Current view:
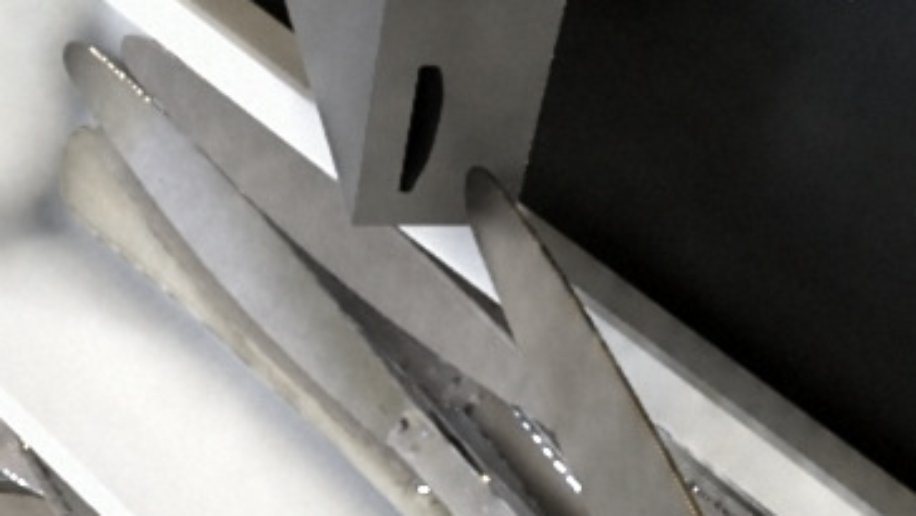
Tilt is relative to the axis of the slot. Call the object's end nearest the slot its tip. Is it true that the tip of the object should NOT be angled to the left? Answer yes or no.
yes

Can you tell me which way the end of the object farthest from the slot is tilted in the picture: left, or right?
Right

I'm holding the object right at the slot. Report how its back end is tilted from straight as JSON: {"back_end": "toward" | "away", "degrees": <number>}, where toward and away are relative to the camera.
{"back_end": "toward", "degrees": 2}

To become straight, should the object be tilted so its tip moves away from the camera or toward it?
It should be tilted so its tip moves toward the camera.

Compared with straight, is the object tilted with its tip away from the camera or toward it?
It's tilted with its tip away from the camera.

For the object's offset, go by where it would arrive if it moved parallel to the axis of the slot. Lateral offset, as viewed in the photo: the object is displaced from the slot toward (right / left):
Right

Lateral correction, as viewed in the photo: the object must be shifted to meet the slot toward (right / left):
Left

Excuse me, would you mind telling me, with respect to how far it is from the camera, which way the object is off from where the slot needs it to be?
Too far from the camera

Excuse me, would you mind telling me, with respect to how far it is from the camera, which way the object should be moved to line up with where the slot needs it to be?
Nearer the camera
